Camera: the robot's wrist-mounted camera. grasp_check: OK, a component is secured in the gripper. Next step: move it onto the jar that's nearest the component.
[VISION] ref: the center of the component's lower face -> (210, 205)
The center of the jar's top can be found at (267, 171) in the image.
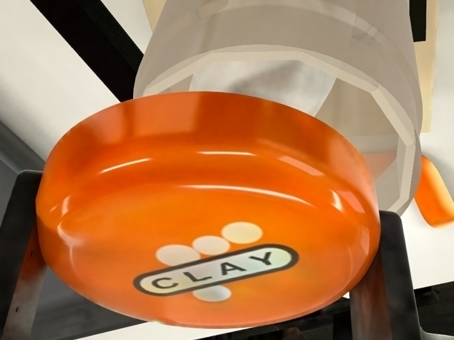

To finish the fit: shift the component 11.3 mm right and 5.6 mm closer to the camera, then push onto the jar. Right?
No. Tilt the component's back end 7° left and 6° closer to the camera, pivoting on its leading end. Then make that move, and slide it straight on.

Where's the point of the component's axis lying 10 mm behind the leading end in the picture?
(208, 244)

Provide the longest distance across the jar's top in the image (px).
288

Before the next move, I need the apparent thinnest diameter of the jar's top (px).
205

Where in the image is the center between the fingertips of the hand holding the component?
(211, 189)

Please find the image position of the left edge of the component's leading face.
(45, 194)

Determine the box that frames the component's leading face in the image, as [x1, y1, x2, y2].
[43, 89, 375, 280]

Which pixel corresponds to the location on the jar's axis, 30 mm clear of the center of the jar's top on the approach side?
(253, 281)

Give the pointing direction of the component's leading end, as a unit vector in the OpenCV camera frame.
[0.01, -0.80, 0.60]

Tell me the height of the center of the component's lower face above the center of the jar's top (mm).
8.0

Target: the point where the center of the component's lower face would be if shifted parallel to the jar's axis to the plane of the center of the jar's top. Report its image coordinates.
(215, 180)

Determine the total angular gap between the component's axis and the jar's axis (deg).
9
